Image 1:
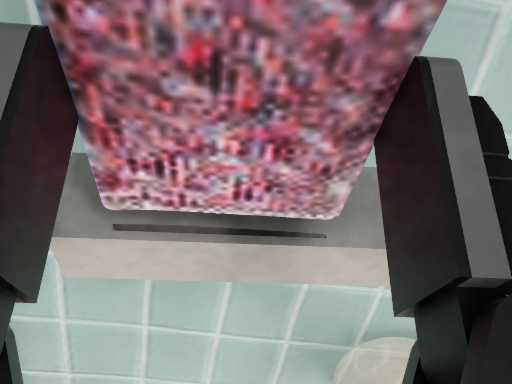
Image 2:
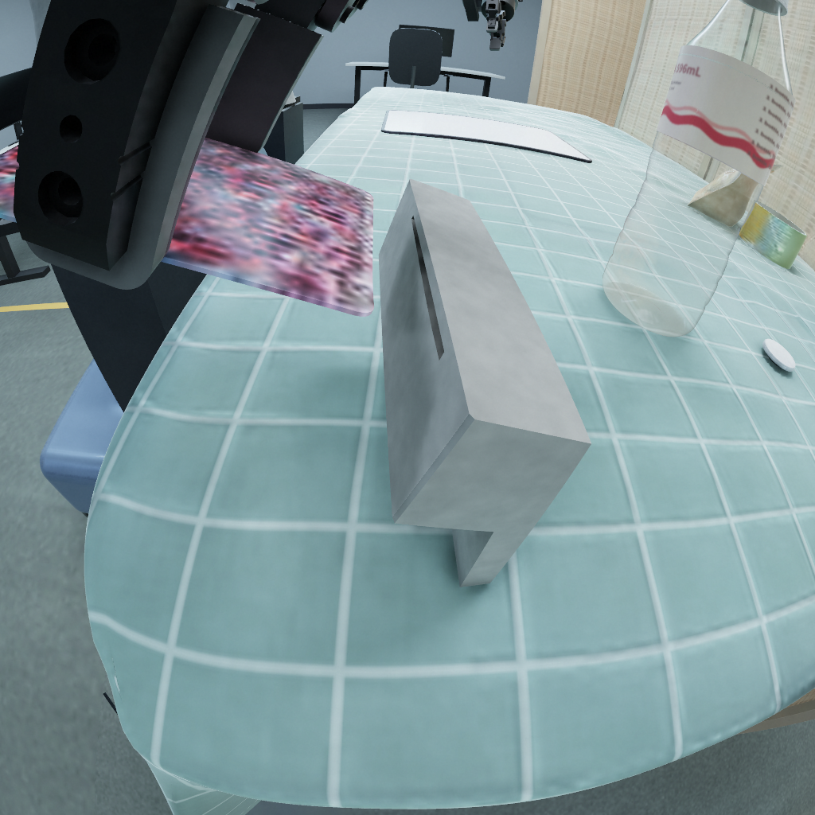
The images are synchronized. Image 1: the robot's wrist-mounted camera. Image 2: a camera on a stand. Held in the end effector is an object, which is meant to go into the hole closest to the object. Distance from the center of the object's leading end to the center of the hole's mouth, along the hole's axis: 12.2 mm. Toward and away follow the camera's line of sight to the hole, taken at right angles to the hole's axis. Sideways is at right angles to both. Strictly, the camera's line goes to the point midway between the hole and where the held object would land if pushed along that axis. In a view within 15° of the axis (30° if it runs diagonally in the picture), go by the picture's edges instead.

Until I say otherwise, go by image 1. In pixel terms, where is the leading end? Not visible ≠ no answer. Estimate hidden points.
[223, 212]
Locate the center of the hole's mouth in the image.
[220, 230]
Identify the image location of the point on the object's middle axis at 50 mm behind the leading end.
[234, 54]
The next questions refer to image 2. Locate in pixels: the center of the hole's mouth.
[422, 269]
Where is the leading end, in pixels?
[372, 241]
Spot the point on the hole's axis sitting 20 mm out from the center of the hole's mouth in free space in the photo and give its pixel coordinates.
[332, 243]
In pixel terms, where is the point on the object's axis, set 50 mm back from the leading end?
[144, 170]
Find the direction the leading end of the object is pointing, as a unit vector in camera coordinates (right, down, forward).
[0.89, 0.26, 0.38]
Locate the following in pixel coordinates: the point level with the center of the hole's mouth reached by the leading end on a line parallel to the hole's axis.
[427, 257]
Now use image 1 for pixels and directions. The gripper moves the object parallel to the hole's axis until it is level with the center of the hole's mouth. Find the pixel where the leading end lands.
[221, 239]
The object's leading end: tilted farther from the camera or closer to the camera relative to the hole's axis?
farther
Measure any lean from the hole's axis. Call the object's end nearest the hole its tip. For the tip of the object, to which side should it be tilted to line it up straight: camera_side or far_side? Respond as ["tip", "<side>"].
["tip", "camera_side"]
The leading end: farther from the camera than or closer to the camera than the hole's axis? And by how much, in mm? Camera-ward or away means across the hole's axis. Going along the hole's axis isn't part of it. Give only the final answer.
closer, 2.8 mm
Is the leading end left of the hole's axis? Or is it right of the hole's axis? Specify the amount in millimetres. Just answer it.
right, 0.3 mm
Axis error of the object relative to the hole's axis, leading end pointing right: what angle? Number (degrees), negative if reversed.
-0.4
